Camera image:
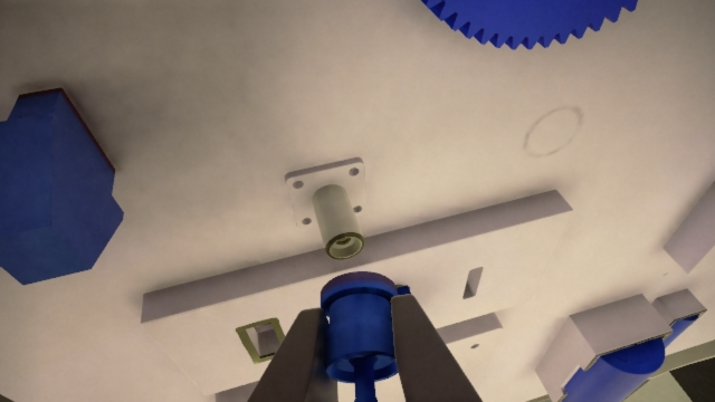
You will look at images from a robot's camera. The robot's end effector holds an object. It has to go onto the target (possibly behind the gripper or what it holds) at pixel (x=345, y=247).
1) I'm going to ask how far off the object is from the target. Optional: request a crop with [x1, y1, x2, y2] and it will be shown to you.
[280, 182, 500, 402]
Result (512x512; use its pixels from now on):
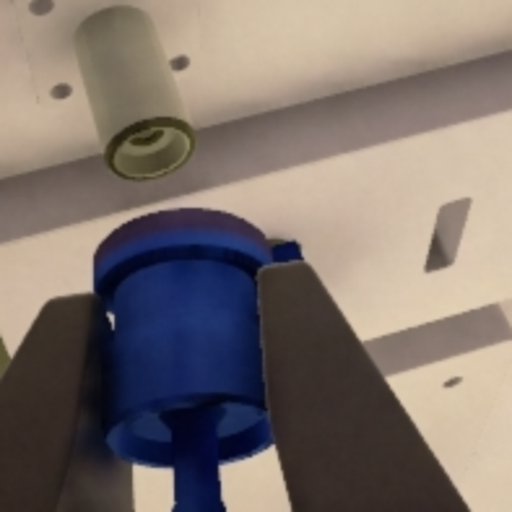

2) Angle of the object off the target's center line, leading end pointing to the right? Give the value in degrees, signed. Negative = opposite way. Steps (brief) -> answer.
Leading end at [181, 252]
10 mm back along its center line: [189, 369]
If it were straight, that would be at [216, 362]
The difference has a component of 27.9 px to the left
At about 13.25 px/mm, that's 27.9 / 13.25 = 2.1 mm
Its tail end leans asin(2.1 / 10) = 12° that way, so its leading end points to the right
So: 12

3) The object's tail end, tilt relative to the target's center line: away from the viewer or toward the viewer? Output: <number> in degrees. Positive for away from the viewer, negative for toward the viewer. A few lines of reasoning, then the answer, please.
If it were straight, the object would be seen about 59° from end-on
It's seen about 60° from end-on
Its tail end leans 60 - 59 = 1° away from the viewer, so its leading end points toward the viewer
So: 1

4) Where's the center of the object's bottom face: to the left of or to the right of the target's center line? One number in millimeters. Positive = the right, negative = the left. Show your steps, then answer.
Leading end at [181, 252], target at [152, 153]
Gap along the axis ≈ 10.1 mm
Pushed straight on, it lands at [151, 157]
Its miss has a component of 1.8 px to the left
Scale that way ≈ 11.27 px/mm
Offset = 1.8 / 11.27 = 0.2 mm
So: -0.2

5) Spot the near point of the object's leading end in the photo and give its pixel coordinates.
[166, 205]

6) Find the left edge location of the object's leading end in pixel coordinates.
[94, 263]

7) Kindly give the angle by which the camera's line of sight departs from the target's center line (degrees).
54

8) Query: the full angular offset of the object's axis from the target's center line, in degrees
12
